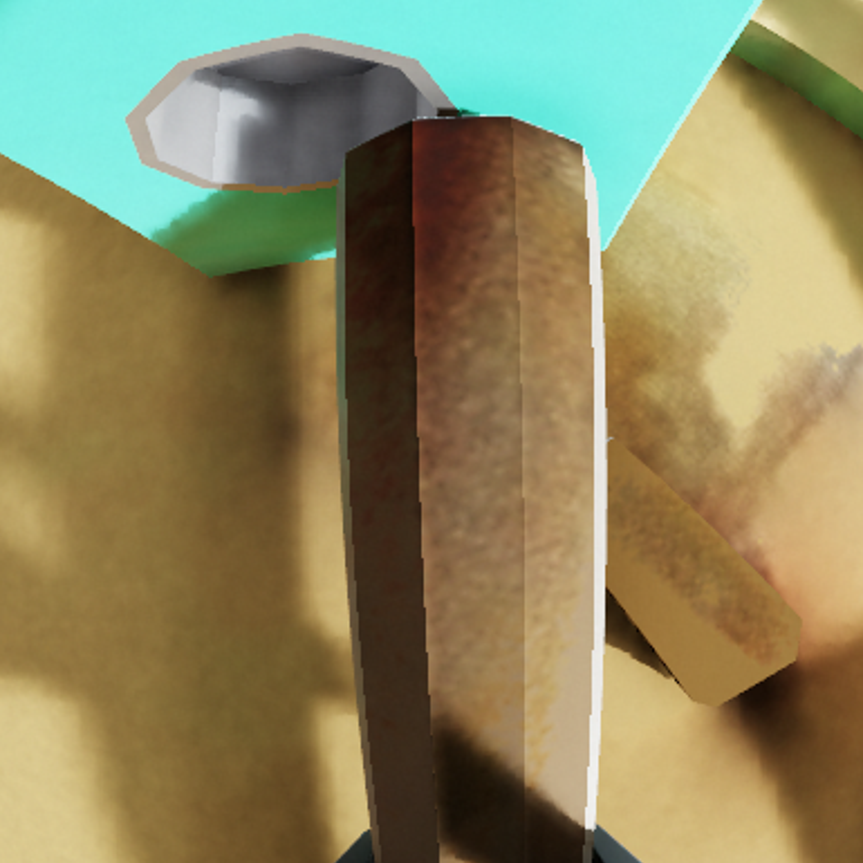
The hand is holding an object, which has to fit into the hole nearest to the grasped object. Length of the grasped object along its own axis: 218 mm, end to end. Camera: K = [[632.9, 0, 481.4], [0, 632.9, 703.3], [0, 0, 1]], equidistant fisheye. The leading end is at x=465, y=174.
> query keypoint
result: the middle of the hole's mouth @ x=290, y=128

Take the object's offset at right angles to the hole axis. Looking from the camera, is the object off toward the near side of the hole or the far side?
Far side
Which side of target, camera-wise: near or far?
Far.
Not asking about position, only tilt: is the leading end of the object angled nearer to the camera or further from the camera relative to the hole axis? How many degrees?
Further, 0.4°
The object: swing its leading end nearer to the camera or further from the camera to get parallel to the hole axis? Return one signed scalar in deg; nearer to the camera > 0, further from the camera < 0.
0.4
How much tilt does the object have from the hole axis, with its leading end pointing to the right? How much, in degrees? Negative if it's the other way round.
-0.3
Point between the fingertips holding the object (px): x=482, y=852
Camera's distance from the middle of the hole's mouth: 9.2 cm
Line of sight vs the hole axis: 58.0°
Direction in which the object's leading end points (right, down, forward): [-0.02, -0.94, -0.34]
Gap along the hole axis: 3.8 mm
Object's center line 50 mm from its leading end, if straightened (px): x=471, y=513
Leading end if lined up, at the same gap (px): x=288, y=151
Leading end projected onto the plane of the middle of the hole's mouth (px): x=465, y=153
